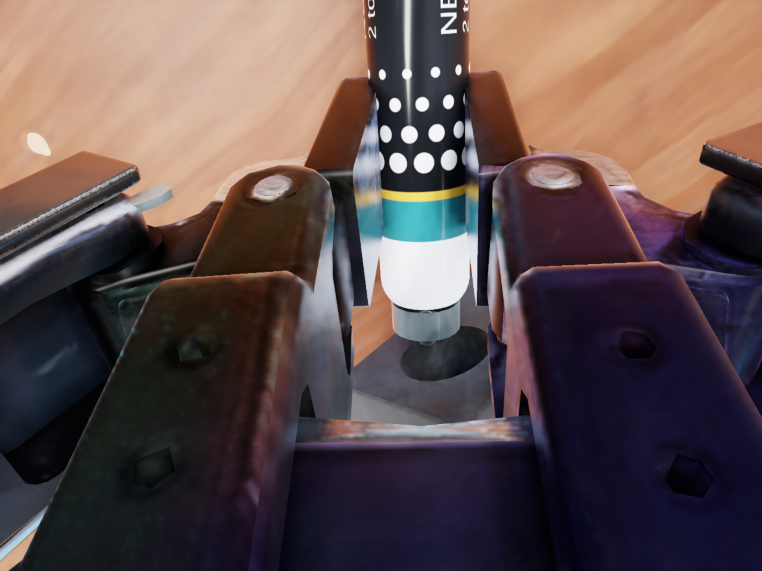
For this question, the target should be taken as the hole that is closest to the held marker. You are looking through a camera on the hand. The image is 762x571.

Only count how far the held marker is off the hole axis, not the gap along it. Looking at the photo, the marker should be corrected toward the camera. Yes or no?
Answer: Yes
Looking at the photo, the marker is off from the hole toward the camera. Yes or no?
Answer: No
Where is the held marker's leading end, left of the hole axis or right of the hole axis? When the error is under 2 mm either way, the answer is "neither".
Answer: left
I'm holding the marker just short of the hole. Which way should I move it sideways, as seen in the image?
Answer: Right.
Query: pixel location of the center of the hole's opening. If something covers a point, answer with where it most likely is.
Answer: (444,351)
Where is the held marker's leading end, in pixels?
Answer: (427,344)
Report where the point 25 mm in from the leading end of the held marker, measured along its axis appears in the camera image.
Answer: (422,223)
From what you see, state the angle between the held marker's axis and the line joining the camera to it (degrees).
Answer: 61
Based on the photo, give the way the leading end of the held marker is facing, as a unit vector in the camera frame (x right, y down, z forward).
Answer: [0.06, 0.92, 0.39]
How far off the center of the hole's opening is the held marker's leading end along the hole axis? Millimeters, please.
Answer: 1.4 mm
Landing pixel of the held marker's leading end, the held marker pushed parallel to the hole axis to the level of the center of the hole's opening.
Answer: (429,350)
